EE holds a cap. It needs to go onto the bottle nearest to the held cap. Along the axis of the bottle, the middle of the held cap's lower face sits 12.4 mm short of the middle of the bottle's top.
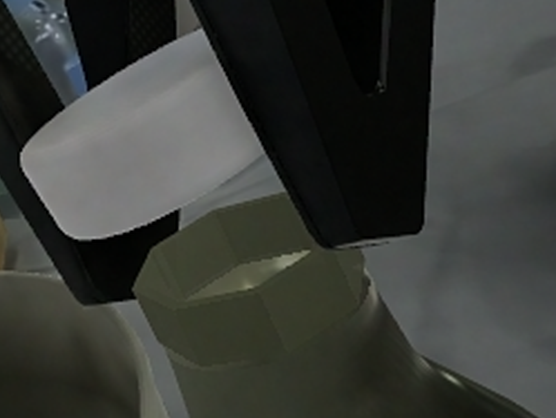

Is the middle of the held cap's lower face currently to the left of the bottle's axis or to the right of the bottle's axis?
left
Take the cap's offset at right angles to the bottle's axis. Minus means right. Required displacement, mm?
-1 mm
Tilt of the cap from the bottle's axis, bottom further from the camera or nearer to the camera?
nearer
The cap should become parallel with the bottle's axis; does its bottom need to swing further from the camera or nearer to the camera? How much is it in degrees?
6° further
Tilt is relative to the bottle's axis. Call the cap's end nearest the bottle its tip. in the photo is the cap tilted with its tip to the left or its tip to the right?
right
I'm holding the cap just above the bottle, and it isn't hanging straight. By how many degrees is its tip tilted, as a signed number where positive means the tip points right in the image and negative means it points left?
7°
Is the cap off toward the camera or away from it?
toward
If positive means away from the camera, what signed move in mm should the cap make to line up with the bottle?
+2 mm
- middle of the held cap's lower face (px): (182, 169)
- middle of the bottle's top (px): (233, 247)
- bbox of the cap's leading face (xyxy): [67, 95, 307, 246]
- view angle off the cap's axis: 76°
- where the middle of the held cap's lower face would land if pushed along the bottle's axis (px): (225, 259)
